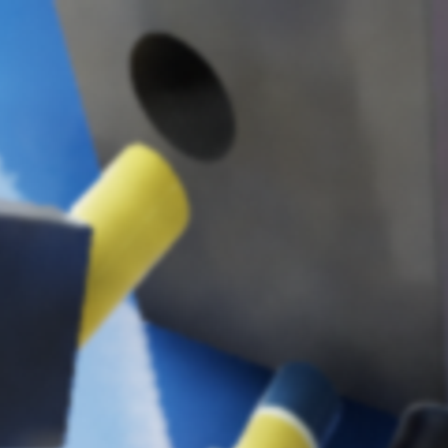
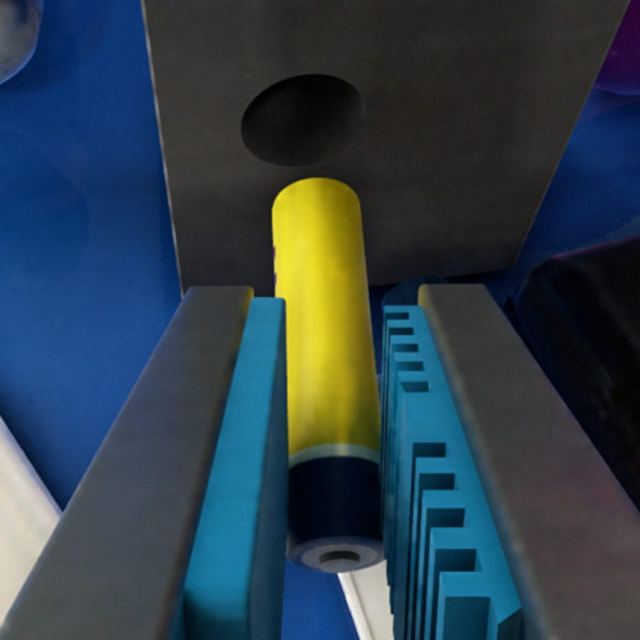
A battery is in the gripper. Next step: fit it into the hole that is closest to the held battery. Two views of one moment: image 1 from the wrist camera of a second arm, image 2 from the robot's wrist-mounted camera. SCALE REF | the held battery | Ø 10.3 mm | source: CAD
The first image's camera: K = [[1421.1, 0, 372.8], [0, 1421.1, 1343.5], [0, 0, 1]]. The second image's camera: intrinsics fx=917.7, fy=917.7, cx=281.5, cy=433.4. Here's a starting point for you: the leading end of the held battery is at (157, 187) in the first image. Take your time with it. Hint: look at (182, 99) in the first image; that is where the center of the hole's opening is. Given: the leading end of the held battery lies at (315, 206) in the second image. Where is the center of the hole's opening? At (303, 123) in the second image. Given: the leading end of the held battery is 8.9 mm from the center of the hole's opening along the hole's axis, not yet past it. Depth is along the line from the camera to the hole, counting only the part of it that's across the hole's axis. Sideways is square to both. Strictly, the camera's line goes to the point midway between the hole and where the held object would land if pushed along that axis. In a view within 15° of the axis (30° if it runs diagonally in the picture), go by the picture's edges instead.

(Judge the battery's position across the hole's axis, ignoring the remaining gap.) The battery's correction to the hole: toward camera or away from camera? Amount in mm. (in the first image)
Toward camera, 3.1 mm.
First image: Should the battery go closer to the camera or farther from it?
Closer
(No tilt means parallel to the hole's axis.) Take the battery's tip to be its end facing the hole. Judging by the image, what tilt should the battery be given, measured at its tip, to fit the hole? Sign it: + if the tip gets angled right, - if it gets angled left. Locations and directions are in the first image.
-7°
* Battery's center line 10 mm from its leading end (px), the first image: (110, 241)
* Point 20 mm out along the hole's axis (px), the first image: (105, 224)
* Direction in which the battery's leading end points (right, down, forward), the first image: [0.57, -0.81, 0.16]
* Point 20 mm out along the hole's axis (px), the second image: (333, 264)
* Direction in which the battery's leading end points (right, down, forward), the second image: [-0.03, -0.89, 0.46]
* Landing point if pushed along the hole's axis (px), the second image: (303, 147)
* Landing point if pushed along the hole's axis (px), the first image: (191, 133)
